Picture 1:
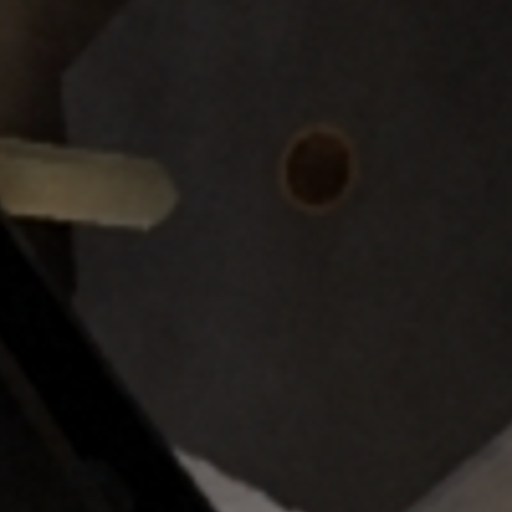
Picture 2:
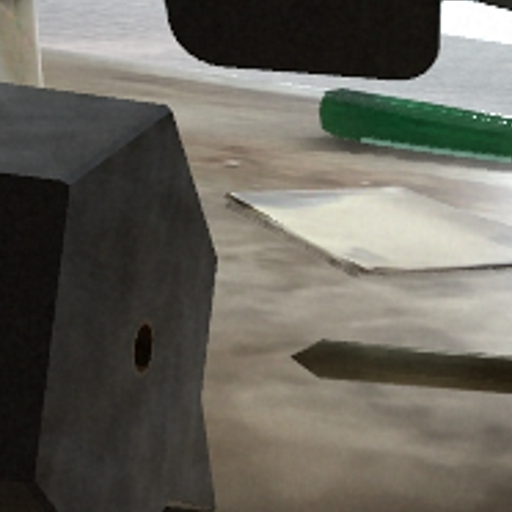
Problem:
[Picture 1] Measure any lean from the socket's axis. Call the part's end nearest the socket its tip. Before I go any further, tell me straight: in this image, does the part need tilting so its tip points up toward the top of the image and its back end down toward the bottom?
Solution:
No

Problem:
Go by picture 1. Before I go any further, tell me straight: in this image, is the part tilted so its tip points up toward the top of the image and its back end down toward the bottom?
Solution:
Yes

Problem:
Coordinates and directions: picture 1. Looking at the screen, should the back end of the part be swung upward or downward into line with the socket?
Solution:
upward

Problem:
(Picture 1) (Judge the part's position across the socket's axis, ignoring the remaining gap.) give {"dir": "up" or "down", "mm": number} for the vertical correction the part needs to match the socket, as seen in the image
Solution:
{"dir": "up", "mm": 3.9}

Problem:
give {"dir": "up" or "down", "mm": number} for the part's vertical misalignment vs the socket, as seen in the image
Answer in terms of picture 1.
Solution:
{"dir": "down", "mm": 3.9}
